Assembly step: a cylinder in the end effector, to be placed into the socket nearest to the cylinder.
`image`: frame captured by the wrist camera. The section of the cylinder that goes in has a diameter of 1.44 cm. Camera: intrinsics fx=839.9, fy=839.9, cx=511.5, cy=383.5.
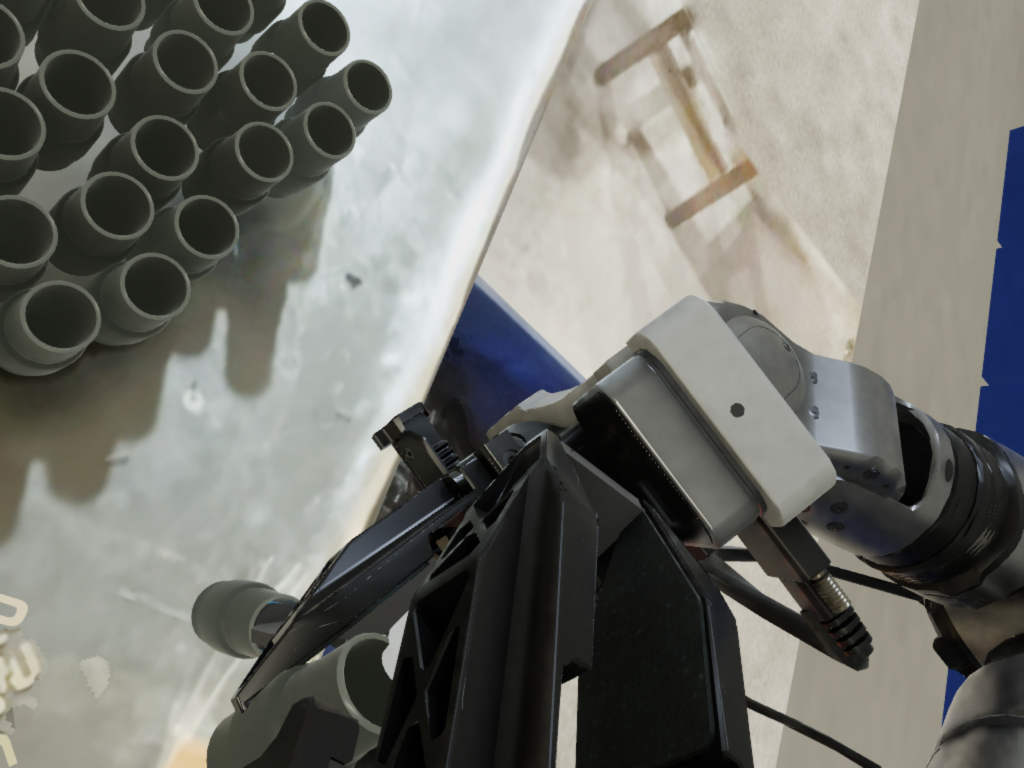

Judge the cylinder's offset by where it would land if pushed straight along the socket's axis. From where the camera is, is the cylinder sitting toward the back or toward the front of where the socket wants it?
back
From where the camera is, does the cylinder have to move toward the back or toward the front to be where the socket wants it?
front
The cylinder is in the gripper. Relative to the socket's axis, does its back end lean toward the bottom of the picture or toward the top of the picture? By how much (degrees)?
11° up
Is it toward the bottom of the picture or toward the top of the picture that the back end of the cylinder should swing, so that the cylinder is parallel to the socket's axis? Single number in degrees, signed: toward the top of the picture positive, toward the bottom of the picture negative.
-11
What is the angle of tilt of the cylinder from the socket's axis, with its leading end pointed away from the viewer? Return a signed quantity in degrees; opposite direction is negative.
-12
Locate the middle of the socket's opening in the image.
[382, 680]
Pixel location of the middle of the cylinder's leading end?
[401, 668]
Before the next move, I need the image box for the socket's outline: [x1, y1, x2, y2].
[344, 636, 418, 727]
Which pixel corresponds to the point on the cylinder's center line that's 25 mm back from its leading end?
[482, 589]
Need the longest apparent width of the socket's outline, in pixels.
94
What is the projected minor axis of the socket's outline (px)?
69
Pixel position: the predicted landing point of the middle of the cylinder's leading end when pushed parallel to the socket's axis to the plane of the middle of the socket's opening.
[388, 677]
